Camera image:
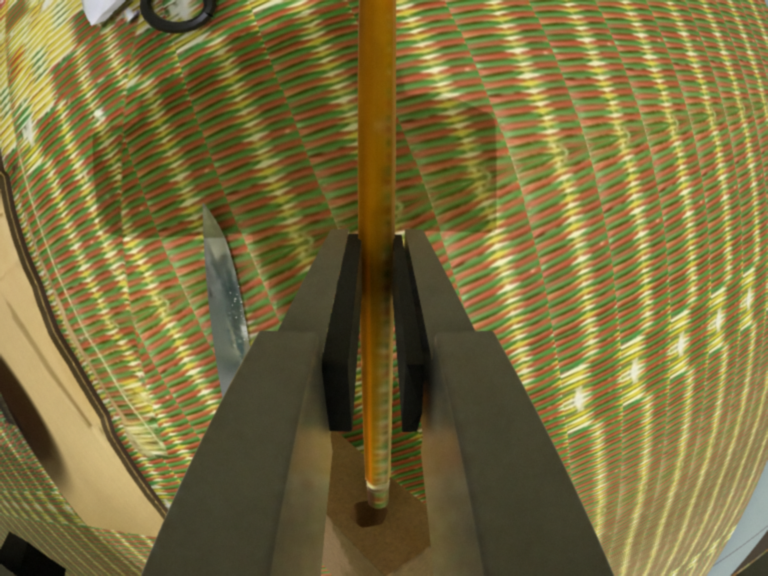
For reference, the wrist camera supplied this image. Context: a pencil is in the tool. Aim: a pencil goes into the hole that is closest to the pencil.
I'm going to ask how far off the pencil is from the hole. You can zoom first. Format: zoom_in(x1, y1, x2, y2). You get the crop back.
zoom_in(330, 420, 450, 540)
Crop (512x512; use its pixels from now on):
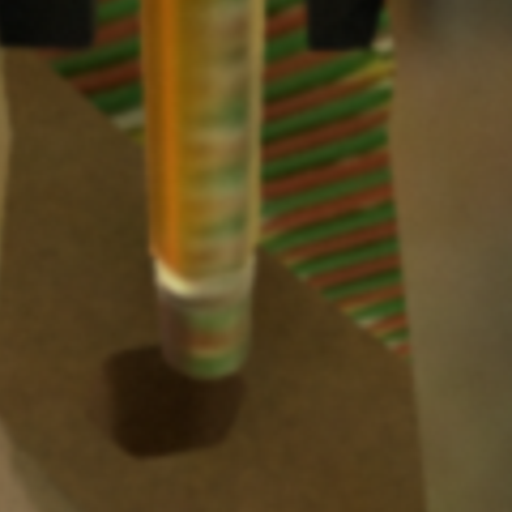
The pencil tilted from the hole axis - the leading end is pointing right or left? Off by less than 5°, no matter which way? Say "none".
none
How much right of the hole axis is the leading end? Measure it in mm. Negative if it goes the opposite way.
3.4
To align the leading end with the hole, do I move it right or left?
left
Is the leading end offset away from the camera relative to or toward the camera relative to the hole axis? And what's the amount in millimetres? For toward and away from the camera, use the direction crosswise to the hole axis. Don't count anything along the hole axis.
0.3 mm toward
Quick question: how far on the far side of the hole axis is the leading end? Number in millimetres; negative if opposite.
-0.3
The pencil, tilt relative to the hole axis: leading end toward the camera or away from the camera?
away
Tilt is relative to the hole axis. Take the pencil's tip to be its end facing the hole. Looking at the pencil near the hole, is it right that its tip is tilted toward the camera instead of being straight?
No
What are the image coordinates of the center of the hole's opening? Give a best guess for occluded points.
[164, 398]
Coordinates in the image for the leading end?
[205, 352]
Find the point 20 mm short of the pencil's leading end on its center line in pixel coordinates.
[204, 188]
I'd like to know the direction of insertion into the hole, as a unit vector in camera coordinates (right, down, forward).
[0.00, 0.96, 0.27]
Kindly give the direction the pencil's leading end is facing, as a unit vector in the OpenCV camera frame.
[0.00, 0.94, 0.34]
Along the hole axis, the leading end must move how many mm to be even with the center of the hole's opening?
6.2 mm
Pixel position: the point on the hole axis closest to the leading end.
[162, 351]
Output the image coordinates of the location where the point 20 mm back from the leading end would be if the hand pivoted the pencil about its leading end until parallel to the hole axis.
[201, 175]
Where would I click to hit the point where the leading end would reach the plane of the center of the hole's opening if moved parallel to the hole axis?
[206, 399]
